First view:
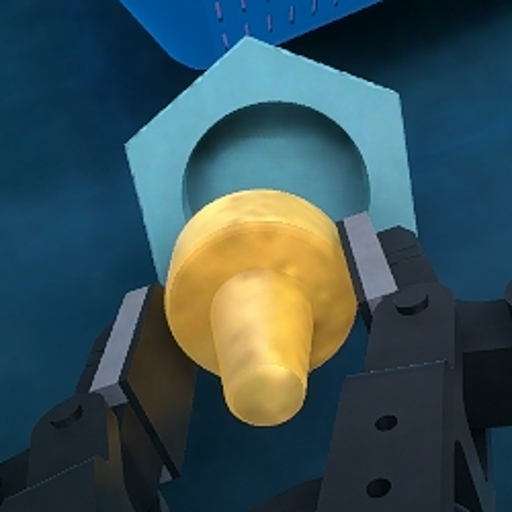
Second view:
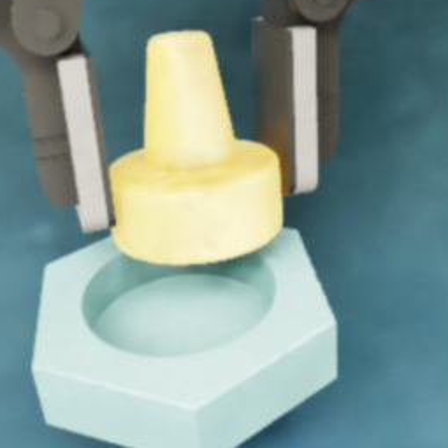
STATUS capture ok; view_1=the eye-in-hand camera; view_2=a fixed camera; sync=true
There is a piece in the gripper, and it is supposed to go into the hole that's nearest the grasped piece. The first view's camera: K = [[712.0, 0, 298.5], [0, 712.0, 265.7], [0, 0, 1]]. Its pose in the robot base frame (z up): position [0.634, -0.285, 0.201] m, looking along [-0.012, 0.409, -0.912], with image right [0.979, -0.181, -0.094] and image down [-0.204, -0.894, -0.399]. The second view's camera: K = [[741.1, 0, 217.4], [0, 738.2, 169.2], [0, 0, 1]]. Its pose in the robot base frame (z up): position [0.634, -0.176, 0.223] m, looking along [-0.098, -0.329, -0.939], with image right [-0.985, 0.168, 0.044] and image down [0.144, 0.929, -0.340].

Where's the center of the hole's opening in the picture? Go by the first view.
[276, 197]
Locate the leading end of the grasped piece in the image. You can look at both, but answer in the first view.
[260, 268]
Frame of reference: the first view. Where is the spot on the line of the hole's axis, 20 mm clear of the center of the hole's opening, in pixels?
[278, 220]
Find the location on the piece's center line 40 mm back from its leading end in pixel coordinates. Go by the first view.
[264, 380]
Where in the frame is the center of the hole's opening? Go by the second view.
[178, 289]
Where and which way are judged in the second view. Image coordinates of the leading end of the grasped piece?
[198, 231]
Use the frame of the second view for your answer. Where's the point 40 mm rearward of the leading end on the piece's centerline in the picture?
[180, 58]
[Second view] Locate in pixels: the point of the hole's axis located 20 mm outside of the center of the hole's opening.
[168, 210]
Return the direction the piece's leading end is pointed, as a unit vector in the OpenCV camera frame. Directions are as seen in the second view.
[0.09, 0.95, 0.30]
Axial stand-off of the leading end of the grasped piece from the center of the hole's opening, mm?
5.3 mm
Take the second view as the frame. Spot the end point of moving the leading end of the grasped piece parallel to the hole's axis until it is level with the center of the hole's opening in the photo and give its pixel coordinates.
[200, 250]
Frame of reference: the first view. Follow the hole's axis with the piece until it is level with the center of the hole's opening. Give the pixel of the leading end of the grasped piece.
[260, 261]
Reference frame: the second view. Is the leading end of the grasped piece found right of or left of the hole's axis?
Right
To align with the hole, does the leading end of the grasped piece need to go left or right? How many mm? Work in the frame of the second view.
Left, 5.9 mm
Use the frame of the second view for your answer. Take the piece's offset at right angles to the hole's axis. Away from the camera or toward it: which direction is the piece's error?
Away from the camera.
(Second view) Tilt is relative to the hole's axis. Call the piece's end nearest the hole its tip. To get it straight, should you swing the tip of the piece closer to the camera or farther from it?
farther
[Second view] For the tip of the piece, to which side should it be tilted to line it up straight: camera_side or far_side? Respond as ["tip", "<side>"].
["tip", "far_side"]
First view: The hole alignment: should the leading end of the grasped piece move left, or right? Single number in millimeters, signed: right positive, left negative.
4.3
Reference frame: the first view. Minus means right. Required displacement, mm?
-4.3 mm
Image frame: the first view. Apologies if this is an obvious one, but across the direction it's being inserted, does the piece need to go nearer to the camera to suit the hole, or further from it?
nearer
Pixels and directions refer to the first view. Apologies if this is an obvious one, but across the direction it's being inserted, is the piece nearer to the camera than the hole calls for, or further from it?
further
